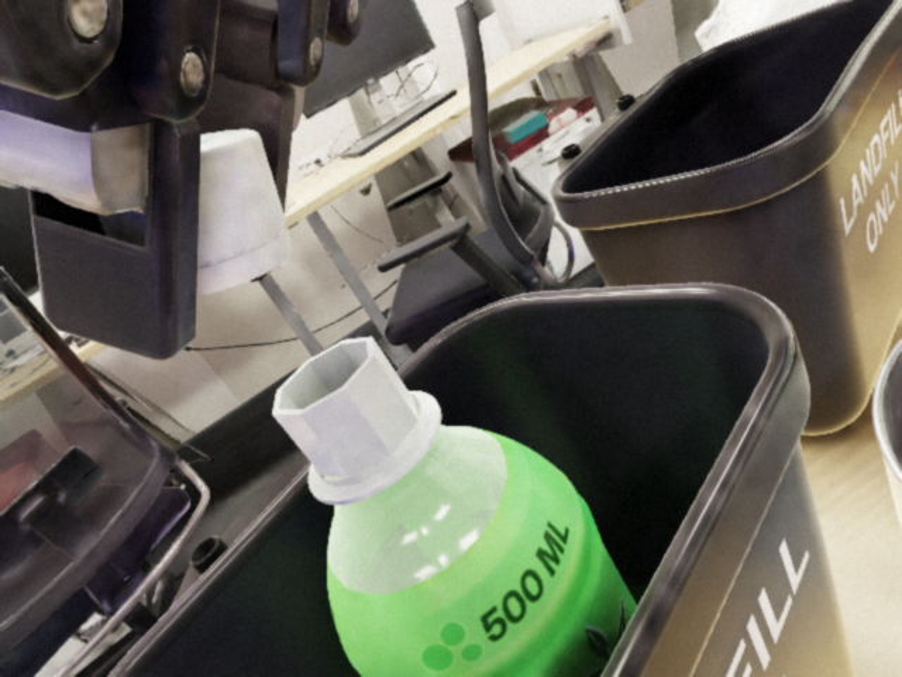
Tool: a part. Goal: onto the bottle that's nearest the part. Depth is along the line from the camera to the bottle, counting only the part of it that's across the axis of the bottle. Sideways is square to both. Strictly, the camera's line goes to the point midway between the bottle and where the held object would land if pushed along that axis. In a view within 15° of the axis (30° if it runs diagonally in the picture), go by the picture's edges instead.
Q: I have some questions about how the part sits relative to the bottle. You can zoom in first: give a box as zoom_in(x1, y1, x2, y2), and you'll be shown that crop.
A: zoom_in(40, 160, 390, 510)
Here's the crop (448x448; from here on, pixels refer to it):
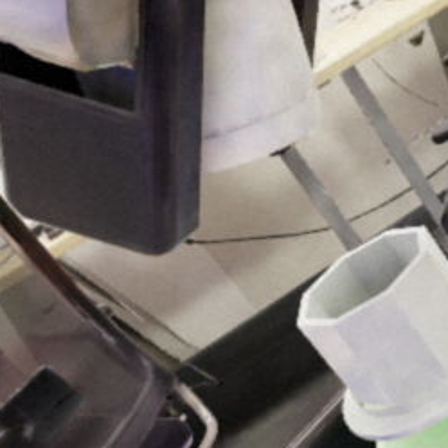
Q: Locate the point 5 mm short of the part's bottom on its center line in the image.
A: (206, 104)
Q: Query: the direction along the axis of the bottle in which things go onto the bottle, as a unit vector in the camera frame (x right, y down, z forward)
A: [0.46, 0.78, 0.42]
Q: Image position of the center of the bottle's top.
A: (362, 273)
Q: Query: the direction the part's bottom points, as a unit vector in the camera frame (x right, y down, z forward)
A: [0.15, 0.88, 0.46]
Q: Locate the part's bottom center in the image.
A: (218, 138)
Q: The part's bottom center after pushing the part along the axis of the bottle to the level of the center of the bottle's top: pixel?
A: (334, 290)
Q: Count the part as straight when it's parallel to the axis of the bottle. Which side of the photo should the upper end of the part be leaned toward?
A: The left.
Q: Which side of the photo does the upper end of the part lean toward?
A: The right.
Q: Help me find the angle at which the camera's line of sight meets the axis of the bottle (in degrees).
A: 69
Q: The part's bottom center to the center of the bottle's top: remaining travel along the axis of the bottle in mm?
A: 28.5 mm
